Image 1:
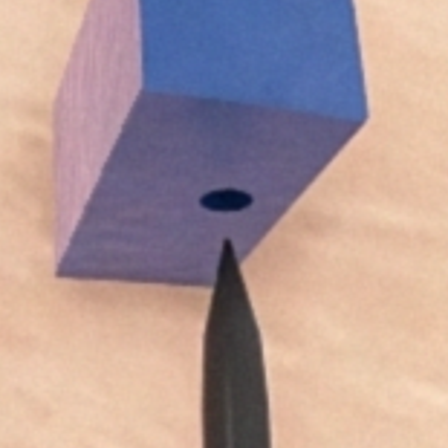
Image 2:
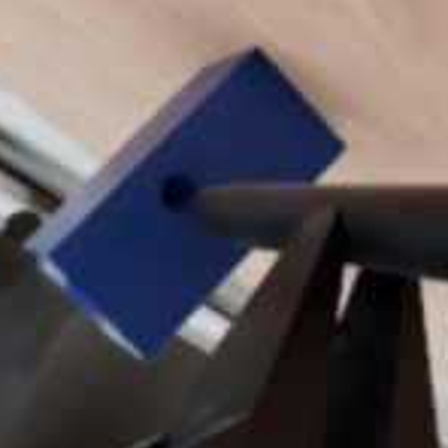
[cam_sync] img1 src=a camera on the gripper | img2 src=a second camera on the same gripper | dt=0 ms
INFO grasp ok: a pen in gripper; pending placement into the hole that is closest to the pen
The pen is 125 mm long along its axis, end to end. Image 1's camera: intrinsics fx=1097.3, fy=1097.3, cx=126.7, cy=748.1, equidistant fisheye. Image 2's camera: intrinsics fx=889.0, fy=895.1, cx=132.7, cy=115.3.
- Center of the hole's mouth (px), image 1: (226, 200)
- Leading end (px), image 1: (227, 239)
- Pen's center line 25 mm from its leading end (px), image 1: (235, 418)
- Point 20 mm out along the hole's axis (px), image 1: (233, 334)
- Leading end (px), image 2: (185, 210)
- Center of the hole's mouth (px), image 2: (179, 193)
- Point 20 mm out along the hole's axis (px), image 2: (215, 194)
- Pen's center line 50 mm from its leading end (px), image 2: (311, 220)
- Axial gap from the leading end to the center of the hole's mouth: 7.5 mm
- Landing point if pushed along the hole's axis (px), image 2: (173, 209)
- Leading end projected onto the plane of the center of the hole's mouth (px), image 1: (224, 190)
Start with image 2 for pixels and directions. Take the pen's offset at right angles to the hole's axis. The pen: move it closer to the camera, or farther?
Farther
